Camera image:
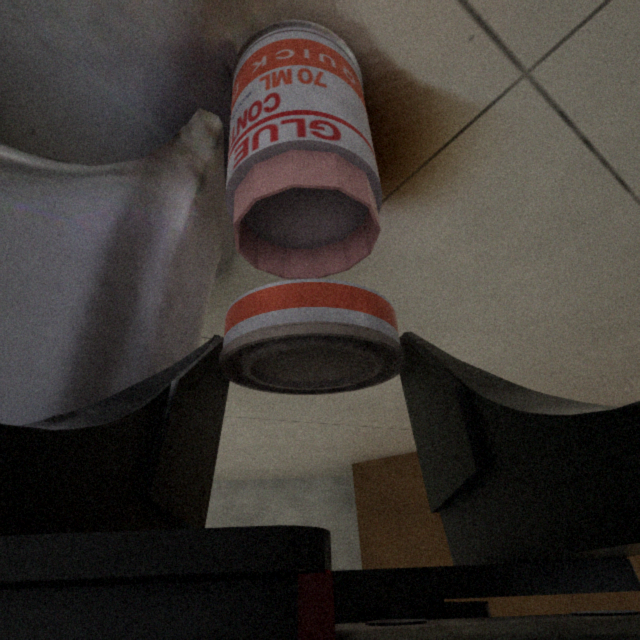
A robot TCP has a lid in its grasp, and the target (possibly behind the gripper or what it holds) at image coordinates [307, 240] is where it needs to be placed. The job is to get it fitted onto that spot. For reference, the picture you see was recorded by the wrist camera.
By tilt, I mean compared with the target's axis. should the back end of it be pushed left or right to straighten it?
right
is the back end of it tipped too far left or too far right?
left
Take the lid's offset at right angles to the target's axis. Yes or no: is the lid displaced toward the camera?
No
